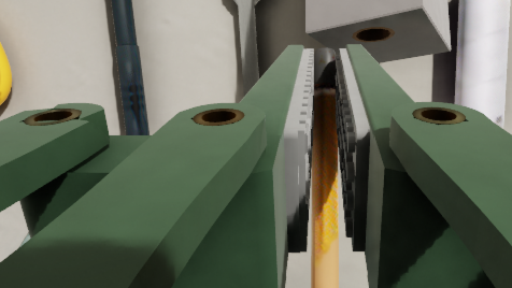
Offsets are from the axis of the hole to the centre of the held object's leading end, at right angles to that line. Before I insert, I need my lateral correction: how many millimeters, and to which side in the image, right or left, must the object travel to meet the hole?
16 mm, right
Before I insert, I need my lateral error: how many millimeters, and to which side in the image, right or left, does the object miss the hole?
16 mm, left
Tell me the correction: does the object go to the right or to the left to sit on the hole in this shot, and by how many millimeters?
To the right, 16 millimeters
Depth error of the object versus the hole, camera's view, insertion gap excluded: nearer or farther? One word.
nearer
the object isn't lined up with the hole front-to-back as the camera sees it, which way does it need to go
back, away from the camera
